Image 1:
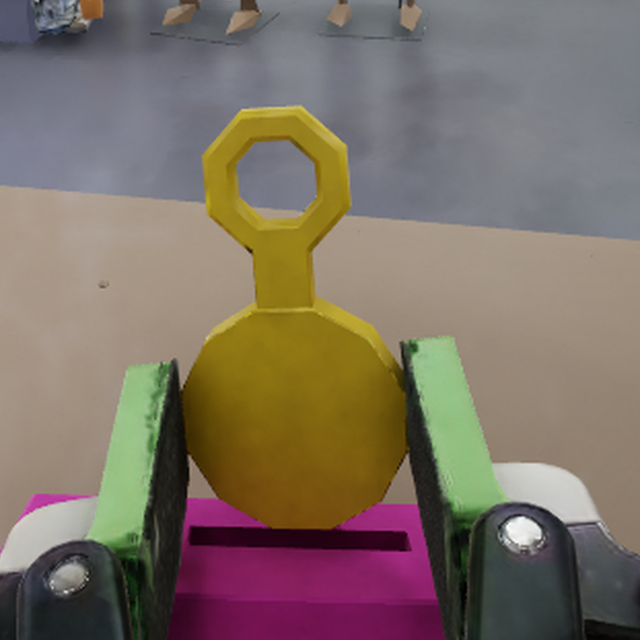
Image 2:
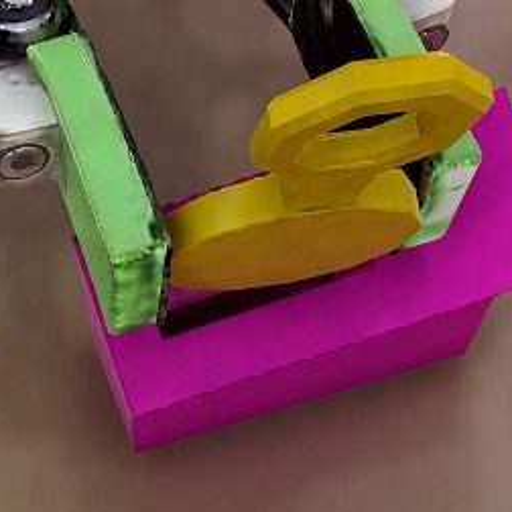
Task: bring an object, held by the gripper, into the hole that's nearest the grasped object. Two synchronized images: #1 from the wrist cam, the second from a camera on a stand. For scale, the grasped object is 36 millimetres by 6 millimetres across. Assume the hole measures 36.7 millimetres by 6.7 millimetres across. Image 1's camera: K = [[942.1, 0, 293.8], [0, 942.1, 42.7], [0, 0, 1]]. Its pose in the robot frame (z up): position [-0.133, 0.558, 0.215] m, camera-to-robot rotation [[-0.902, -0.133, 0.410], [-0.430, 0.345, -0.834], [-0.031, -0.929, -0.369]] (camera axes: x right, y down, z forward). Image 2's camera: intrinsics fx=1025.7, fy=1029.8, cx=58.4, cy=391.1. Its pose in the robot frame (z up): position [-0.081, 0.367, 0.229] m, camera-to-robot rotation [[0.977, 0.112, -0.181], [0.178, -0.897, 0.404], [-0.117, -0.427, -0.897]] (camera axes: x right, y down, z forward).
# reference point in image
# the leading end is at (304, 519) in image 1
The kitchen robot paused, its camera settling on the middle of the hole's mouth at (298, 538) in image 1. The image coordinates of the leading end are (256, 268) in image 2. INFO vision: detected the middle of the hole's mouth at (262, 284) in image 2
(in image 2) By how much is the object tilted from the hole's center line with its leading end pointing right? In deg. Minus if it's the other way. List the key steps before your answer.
Leading end at (256, 268)
50 mm back along its center line: (349, 145)
If it were straight, that would be at (314, 203)
The difference has a component of 36.7 px right
At about 9.12 px/mm, that's 36.7 / 9.12 = 4.0 mm
Its tail end leans asin(4.0 / 50) = 5° that way, so its leading end points left
=> -5
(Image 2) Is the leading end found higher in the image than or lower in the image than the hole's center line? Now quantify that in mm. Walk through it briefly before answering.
Leading end at (256, 268), hole at (262, 284)
Gap along the axis ≈ 4.1 mm
Pushed straight in, it lands at (253, 272)
Its miss has a component of 11.8 px up in the image
Scale that way ≈ 6.11 px/mm
Offset = 11.8 / 6.11 = 1.9 mm
=> Higher, 1.9 mm
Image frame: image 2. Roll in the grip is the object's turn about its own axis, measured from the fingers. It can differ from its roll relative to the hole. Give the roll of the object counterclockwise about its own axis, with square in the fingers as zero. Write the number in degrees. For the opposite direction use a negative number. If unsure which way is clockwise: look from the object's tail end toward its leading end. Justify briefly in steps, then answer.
Across its leading end, its midline runs from (253, 250) to (260, 287)
Square in the fingers, that would run from (250, 251) to (263, 286)
So it's rolled about 10° clockwise
=> -10
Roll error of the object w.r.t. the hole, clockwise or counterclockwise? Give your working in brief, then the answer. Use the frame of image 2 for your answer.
Across its leading end, its midline runs from (253, 250) to (260, 287)
Matched to the hole, that would run from (250, 251) to (263, 286)
So it's rolled about 11° clockwise
=> Clockwise
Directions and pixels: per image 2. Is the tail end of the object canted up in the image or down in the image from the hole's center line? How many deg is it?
Up, 8°
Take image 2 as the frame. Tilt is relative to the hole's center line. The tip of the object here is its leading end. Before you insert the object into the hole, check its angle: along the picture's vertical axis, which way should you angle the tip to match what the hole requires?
Up
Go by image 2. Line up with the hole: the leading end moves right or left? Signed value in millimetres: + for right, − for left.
1.4
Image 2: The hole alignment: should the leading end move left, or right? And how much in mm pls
Right, 1.4 mm
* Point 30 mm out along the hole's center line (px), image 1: (305, 354)
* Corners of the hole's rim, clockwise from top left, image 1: (188, 525), (406, 531), (412, 551), (185, 545)
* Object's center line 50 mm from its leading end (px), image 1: (279, 217)
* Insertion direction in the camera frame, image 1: [-0.04, 1.00, -0.04]
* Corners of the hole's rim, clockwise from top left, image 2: (149, 301), (363, 227), (377, 267), (162, 340)
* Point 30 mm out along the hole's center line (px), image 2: (292, 255)
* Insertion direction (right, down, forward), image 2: [0.06, 0.03, 1.00]
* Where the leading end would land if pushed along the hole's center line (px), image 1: (303, 545)
